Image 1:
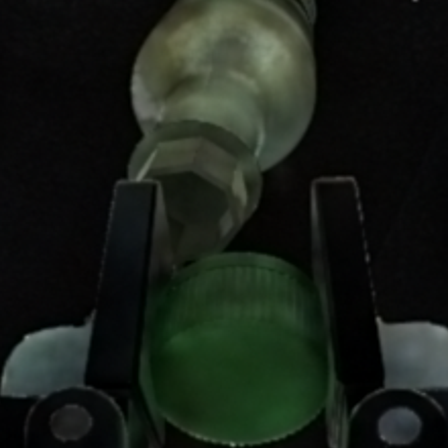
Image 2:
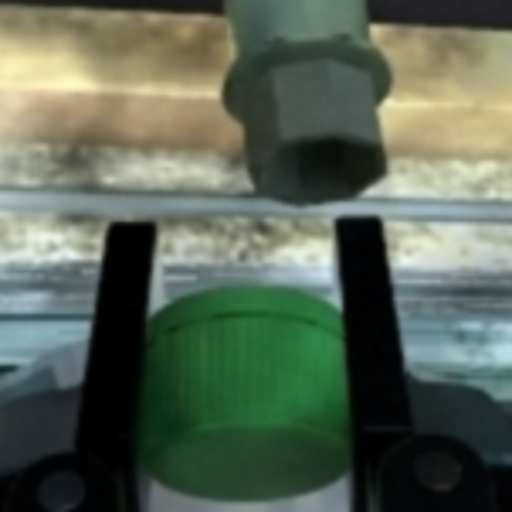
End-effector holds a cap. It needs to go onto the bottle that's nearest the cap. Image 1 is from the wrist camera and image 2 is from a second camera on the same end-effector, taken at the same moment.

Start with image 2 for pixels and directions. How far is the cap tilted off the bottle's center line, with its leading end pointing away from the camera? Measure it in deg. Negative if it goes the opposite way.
+3

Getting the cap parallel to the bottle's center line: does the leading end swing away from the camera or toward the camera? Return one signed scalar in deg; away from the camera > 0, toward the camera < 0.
-3

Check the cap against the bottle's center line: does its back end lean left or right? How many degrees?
Left, 3 degrees

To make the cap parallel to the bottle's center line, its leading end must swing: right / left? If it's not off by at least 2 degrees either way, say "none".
Left

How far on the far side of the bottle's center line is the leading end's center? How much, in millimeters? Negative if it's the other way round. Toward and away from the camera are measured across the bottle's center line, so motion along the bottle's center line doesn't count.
-6

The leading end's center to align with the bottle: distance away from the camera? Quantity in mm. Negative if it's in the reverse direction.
+6

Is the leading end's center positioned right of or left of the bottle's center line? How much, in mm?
Left, 12 mm

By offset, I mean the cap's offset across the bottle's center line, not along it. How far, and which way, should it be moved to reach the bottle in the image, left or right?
12 mm right

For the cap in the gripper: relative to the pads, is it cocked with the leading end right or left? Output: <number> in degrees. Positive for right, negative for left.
-1
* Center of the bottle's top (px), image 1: (183, 214)
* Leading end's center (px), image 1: (241, 320)
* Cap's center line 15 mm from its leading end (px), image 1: (238, 384)
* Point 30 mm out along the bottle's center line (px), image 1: (151, 308)
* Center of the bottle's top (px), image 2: (318, 171)
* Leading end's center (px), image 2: (246, 334)
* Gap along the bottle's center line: 25 mm
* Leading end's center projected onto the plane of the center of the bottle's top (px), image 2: (231, 158)
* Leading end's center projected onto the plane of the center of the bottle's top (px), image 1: (253, 240)
